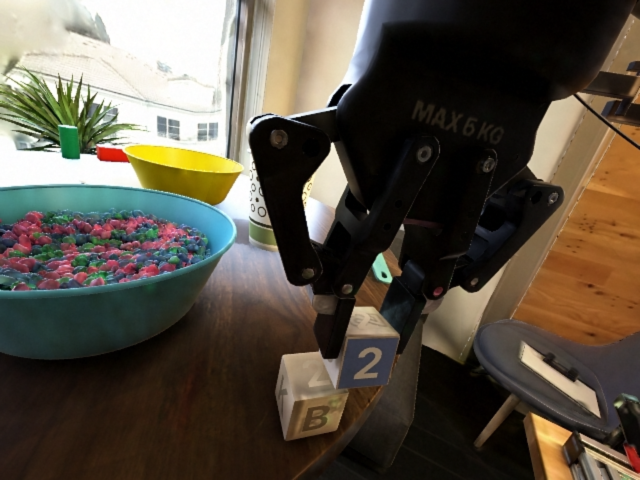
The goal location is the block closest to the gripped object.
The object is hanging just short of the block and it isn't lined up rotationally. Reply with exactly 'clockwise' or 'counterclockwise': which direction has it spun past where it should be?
clockwise
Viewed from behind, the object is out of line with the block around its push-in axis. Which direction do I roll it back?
Counterclockwise
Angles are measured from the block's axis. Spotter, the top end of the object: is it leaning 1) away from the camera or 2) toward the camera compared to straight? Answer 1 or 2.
1
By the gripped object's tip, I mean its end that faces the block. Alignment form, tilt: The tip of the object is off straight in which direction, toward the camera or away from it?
The tip is off straight by 7° toward the camera.
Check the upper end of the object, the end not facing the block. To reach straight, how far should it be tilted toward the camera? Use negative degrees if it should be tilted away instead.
7°
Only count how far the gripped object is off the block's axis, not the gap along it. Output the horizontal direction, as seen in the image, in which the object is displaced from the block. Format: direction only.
right
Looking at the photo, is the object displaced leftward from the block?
No
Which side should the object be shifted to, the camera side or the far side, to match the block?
The camera side, 8.0 mm.
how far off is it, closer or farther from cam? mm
farther, 8.0 mm
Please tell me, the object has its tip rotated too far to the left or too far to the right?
Too far to the right.
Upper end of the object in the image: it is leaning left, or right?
left
